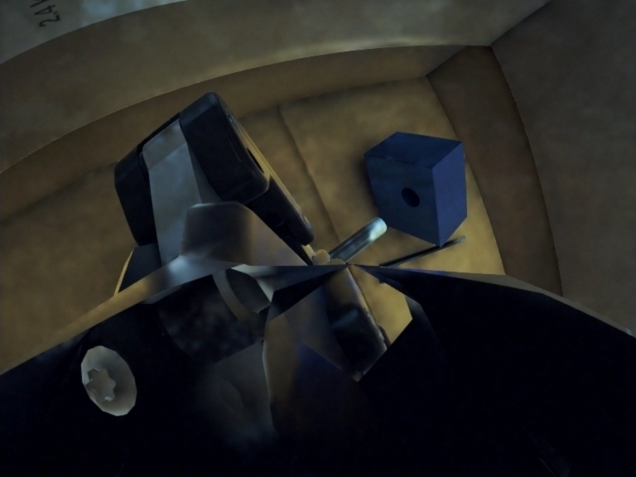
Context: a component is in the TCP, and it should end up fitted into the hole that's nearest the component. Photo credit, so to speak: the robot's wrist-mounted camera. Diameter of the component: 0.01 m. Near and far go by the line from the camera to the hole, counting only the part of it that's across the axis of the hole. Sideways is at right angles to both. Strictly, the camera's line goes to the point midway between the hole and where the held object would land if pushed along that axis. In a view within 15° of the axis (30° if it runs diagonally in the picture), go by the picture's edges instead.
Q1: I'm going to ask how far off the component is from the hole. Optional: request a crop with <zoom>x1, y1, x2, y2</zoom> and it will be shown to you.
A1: <zoom>330, 180, 440, 290</zoom>
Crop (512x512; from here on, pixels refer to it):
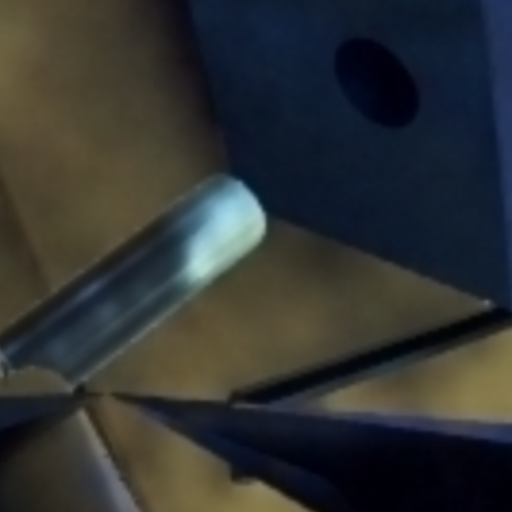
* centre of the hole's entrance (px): [375, 83]
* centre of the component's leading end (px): [235, 209]
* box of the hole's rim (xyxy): [334, 38, 418, 128]
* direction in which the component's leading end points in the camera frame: [0.75, -0.52, 0.42]
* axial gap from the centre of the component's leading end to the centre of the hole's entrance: 30 mm
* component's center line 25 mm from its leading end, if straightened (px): [93, 333]
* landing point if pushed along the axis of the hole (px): [381, 79]
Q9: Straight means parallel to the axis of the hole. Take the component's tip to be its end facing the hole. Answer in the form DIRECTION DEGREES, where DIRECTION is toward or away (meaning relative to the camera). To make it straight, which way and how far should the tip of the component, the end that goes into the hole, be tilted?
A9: toward 4
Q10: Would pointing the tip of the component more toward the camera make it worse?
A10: No
